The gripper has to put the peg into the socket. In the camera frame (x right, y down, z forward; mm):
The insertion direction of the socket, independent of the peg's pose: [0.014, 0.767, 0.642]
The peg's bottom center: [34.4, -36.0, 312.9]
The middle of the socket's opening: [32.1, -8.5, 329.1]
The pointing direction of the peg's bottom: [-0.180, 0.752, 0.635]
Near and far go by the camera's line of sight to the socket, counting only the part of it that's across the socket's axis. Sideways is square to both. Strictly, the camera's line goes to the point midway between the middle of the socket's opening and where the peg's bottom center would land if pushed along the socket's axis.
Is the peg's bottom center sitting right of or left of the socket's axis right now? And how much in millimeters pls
right, 2.1 mm
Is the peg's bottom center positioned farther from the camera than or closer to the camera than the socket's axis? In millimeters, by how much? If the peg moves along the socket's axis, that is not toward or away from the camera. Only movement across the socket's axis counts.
farther, 5.4 mm
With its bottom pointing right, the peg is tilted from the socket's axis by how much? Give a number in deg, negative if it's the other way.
-11.1
